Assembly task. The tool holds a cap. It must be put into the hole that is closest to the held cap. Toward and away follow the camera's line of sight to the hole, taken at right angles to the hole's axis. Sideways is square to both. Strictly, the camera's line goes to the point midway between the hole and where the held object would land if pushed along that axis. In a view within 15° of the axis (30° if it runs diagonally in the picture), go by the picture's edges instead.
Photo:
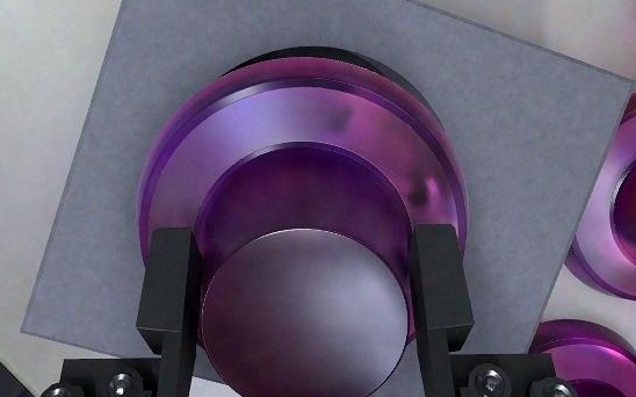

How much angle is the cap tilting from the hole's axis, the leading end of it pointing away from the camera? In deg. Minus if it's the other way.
-1

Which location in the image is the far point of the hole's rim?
(372, 322)

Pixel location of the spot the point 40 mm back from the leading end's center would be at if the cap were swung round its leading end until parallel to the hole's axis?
(331, 289)

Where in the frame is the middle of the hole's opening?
(311, 197)

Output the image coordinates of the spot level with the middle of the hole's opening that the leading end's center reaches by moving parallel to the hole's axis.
(292, 201)

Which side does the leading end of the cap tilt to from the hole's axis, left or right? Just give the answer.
Right

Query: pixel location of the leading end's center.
(302, 221)

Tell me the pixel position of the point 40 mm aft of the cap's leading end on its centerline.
(304, 306)
